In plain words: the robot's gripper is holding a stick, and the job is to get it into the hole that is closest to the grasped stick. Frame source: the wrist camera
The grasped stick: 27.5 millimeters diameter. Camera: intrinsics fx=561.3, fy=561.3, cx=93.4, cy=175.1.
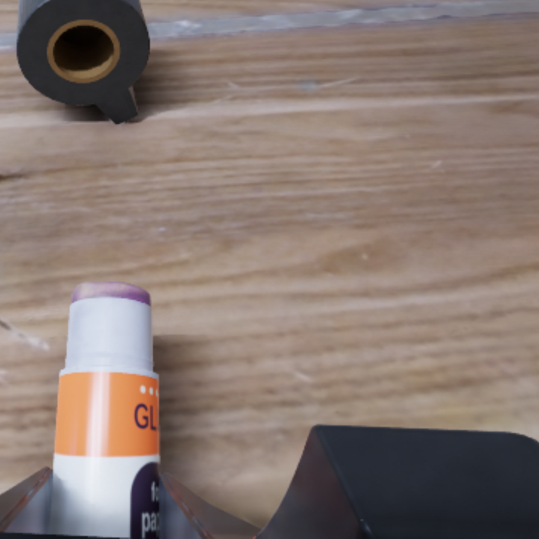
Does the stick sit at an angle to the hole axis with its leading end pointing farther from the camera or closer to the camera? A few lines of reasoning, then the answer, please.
If it were straight, the stick would be seen about 57° from end-on
It's seen about 73° from end-on
Its tail end leans 73 - 57 = 16° farther from the camera, so its leading end points closer to the camera
Answer: Closer
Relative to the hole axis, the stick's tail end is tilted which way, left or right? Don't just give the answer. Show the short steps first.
Leading end at (110, 289)
50 mm back along its center line: (105, 479)
If it were straight, that would be at (131, 468)
The difference has a component of 27.7 px left
At about 4.05 px/mm, that's 27.7 / 4.05 = 6.8 mm
Its tail end leans asin(6.8 / 50) = 8° that way, so its leading end points right
Answer: Left
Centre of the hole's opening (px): (83, 52)
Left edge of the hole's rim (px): (53, 56)
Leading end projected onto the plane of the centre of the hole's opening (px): (84, 53)
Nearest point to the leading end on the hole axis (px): (110, 289)
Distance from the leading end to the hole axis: 0.3 mm
